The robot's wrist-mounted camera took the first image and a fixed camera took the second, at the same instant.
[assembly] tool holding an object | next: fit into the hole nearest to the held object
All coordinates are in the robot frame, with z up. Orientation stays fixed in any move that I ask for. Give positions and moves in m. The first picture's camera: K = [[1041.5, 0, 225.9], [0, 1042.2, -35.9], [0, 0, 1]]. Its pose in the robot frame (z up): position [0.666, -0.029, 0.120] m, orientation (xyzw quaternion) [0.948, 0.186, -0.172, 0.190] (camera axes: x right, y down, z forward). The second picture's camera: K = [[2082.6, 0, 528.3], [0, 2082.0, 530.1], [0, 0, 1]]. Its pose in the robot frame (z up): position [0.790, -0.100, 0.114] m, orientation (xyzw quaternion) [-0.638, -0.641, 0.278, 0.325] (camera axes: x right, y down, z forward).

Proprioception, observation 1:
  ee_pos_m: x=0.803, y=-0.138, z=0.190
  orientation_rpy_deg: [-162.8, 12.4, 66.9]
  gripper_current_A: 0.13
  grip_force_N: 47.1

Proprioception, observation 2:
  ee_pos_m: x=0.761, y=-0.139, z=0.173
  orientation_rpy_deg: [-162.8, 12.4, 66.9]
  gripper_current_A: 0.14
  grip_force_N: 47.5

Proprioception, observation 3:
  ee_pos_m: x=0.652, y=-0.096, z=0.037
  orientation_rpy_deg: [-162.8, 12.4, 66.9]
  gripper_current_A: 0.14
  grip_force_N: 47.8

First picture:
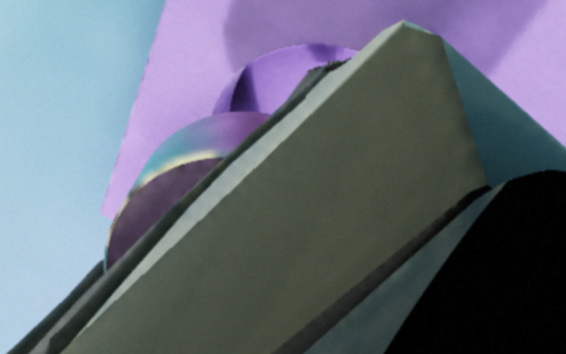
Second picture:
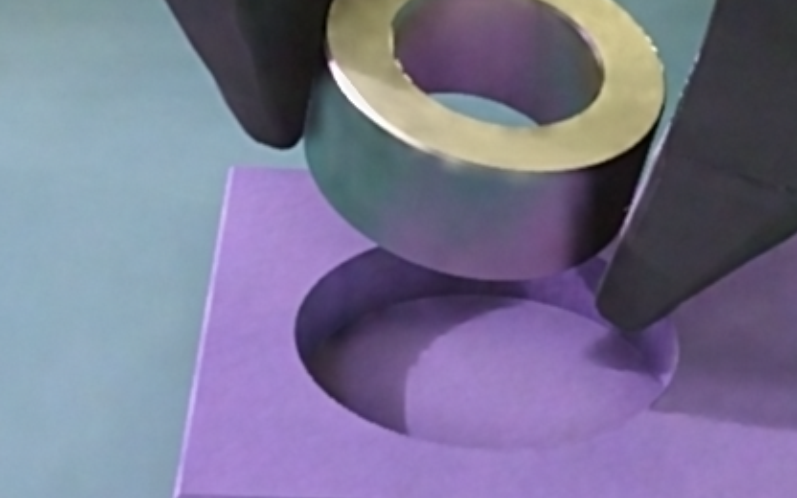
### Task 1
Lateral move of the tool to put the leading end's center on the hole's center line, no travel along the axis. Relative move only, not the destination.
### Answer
x=0.004, y=0.002, z=0.000

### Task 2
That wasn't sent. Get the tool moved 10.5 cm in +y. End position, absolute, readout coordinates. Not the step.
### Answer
x=0.652, y=0.009, z=0.037
